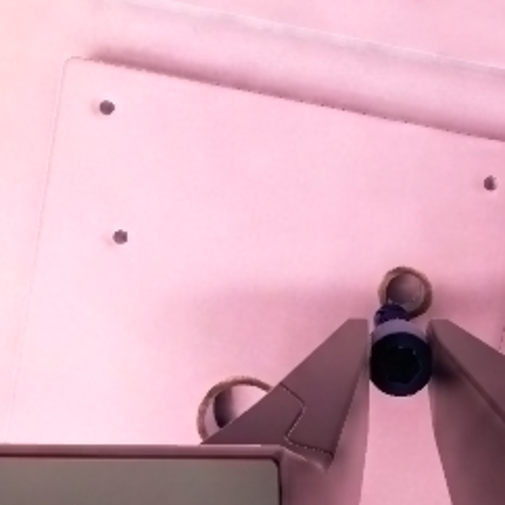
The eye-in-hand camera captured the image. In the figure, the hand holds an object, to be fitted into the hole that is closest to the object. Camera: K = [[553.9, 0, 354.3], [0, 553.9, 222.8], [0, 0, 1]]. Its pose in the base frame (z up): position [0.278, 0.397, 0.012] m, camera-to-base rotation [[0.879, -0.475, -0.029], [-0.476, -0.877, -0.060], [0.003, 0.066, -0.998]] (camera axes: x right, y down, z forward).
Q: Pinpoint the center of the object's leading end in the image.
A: [391, 319]

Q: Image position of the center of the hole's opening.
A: [405, 293]

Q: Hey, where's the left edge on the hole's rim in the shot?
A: [385, 293]

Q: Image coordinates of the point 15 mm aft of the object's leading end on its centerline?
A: [395, 341]

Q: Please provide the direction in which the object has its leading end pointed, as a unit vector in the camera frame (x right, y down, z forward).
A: [0.00, -0.13, 0.99]

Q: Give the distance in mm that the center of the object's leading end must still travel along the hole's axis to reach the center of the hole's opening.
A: Hard to tell from nearly end-on: probably 0 to 11 mm. A side view would help.

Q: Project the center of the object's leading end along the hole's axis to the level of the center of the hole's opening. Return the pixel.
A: [390, 317]

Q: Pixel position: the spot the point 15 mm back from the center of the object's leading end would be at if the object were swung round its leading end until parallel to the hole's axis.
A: [396, 336]

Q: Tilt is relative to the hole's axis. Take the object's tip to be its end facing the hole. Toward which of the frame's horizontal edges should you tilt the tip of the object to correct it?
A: Toward the bottom edge

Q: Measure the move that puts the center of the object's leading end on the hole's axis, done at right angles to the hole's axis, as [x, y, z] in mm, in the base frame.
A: [5.8, 3.5, 0.0]

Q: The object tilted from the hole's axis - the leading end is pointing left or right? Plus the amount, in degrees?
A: 0 degrees

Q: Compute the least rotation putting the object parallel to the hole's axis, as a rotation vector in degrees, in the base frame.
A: [-3, 2, 0]

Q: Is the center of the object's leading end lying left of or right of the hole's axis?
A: left

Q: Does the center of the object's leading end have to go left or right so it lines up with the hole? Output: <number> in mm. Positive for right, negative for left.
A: 3.5

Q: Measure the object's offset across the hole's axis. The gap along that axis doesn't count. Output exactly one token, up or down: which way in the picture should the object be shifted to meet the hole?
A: up

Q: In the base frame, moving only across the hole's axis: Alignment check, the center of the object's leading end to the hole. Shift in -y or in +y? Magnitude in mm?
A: 3.5 mm +y

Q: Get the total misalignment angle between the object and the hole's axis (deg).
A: 3
